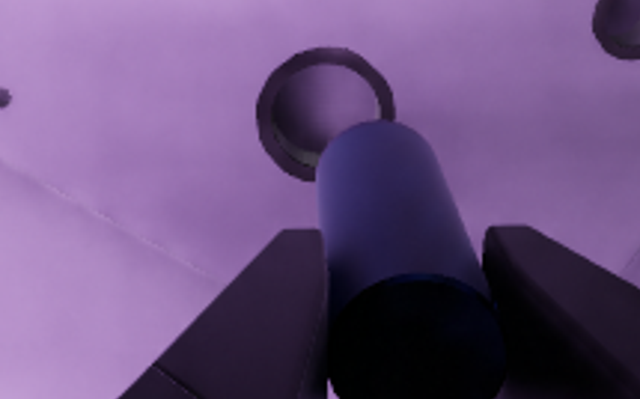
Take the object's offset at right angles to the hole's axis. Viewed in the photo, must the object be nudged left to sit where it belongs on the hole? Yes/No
Yes
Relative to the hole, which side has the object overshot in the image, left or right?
Right
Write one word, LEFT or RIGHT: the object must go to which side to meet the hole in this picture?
LEFT
